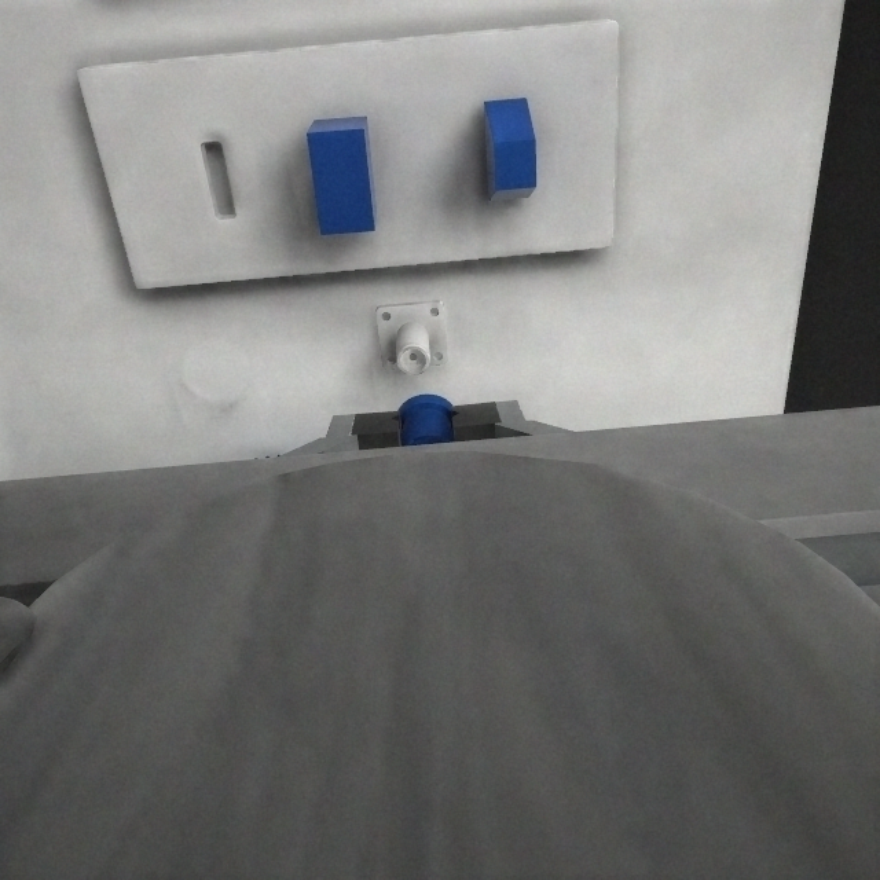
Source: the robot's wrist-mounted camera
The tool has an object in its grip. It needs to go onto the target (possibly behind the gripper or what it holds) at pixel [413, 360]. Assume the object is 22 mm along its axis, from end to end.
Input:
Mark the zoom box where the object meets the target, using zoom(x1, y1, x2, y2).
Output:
zoom(350, 320, 510, 480)
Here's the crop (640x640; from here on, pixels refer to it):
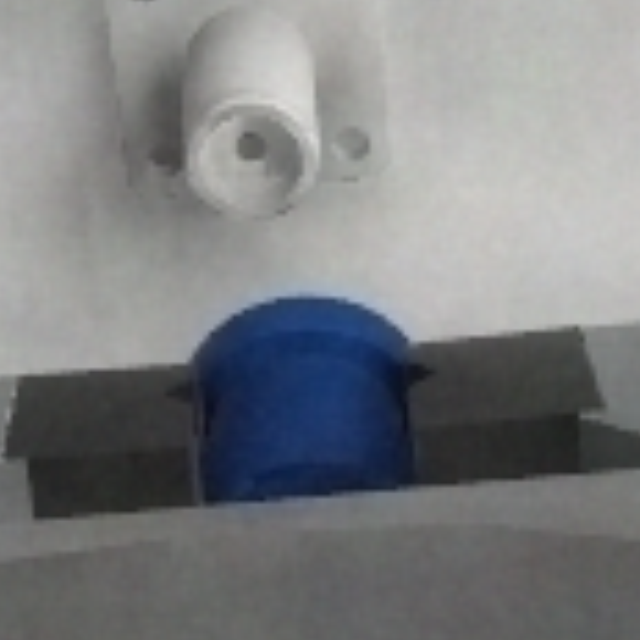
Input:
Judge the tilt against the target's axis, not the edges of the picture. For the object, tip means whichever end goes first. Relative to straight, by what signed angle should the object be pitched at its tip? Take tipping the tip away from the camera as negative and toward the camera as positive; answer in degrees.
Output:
-9°
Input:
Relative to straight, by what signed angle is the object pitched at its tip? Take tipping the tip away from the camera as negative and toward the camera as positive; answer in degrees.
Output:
+9°
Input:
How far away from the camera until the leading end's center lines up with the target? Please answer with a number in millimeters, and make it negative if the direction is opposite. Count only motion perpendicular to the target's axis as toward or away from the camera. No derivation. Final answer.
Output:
-4.1
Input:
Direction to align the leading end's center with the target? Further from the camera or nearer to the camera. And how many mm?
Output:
4.1 mm nearer
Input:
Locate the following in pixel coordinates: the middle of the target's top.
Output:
(251, 161)
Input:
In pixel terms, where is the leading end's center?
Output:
(304, 389)
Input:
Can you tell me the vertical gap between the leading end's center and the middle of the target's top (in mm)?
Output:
21.7
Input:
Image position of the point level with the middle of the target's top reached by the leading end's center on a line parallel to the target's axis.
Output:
(295, 221)
